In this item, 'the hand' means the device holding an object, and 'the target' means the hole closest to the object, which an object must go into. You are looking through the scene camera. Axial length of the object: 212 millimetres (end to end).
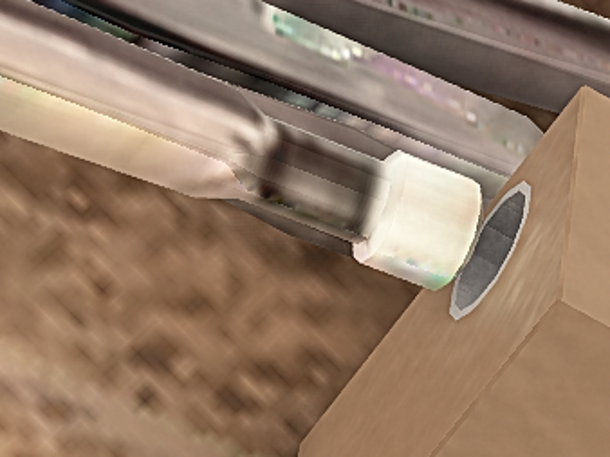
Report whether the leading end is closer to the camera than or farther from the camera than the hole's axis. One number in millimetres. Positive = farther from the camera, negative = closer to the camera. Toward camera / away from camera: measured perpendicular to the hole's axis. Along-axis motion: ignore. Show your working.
Leading end at [462, 238], hole at [490, 250]
Gap along the axis ≈ 2.1 mm
Pushed straight in, it lands at [473, 244]
Its miss has a component of 17.7 px farther from the camera
Scale that way ≈ 1.51 px/mm
Offset = 17.7 / 1.51 = 11.7 mm
Final answer: 11.7
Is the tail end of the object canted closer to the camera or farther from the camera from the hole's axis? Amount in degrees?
closer, 5 degrees
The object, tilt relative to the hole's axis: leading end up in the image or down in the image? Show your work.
Leading end at [462, 238]
50 mm back along its center line: [198, 136]
If it were straight, that would be at [209, 100]
The difference has a component of 37.0 px down in the image
At about 5.98 px/mm, that's 37.0 / 5.98 = 6.2 mm
Its tail end leans asin(6.2 / 50) = 7° that way, so its leading end points up in the image
Final answer: up
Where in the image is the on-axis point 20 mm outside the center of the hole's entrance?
[388, 195]
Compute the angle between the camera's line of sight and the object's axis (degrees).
71 degrees
